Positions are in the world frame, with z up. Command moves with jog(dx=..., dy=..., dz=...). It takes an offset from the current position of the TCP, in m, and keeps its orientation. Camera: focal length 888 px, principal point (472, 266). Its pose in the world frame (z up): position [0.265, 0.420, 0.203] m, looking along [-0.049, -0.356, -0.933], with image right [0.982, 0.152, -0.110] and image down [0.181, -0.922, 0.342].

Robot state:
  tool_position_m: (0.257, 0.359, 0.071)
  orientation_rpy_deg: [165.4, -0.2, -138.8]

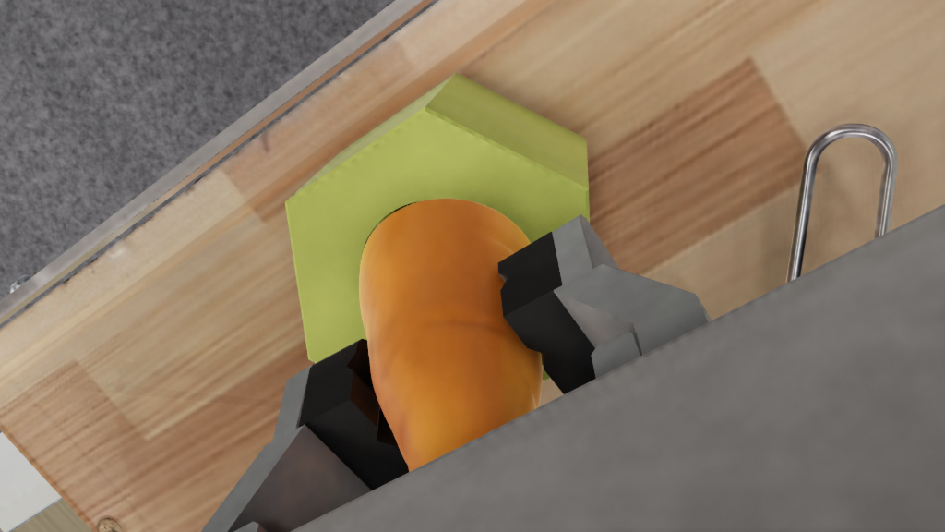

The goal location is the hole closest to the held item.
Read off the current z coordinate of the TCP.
0.071 m
